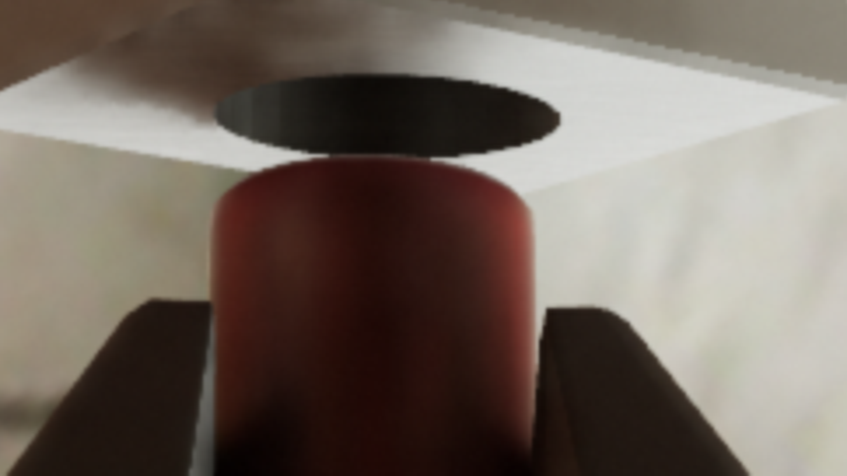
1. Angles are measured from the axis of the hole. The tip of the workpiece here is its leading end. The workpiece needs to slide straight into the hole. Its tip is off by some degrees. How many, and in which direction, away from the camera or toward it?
6 degrees, away from the camera.
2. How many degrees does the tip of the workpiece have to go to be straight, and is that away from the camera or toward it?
6°, toward the camera
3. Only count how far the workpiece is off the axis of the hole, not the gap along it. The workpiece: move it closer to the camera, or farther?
Farther
